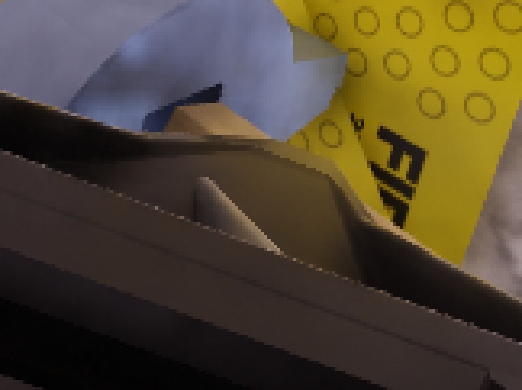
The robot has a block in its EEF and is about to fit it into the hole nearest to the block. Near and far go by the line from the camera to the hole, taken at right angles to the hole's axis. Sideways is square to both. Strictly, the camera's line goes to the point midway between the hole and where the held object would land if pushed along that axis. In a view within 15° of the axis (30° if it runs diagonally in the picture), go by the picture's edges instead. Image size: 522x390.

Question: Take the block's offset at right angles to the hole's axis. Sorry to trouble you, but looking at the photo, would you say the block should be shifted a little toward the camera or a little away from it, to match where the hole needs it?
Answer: away

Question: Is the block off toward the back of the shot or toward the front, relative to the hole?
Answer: Toward the front

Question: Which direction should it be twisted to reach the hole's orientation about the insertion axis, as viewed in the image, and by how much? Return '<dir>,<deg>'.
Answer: counterclockwise,19

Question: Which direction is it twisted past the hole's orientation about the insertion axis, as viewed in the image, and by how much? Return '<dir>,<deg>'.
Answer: clockwise,19

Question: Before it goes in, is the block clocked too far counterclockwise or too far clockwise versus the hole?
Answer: clockwise

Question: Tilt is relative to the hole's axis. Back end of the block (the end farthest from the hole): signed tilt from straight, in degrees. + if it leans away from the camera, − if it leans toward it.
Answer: 4°

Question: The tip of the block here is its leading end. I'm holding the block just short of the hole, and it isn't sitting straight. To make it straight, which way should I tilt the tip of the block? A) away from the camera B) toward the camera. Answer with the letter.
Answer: A
